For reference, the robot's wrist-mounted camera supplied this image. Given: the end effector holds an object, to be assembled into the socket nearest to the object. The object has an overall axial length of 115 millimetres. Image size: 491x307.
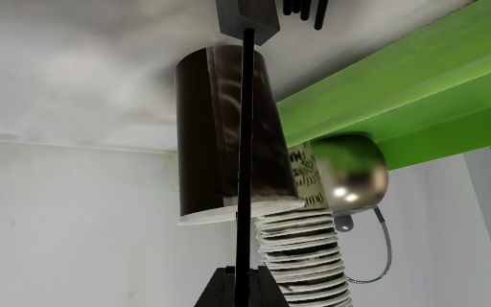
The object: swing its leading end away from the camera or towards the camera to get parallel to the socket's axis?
Towards
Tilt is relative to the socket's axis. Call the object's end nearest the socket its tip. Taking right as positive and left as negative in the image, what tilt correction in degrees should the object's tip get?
-9°
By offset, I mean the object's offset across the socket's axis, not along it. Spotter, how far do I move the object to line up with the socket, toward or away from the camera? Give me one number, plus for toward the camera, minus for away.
-2.9 mm
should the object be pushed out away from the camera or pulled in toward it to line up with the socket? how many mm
pushed out away from the camera, 2.9 mm
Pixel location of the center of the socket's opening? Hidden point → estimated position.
(249, 31)
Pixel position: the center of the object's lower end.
(248, 32)
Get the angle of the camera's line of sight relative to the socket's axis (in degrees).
56°
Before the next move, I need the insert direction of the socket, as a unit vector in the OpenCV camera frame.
[-0.15, -0.96, 0.24]
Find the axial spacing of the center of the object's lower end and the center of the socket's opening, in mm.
2.3 mm
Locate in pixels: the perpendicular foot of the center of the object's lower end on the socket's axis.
(249, 36)
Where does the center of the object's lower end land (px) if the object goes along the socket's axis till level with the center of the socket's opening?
(247, 27)
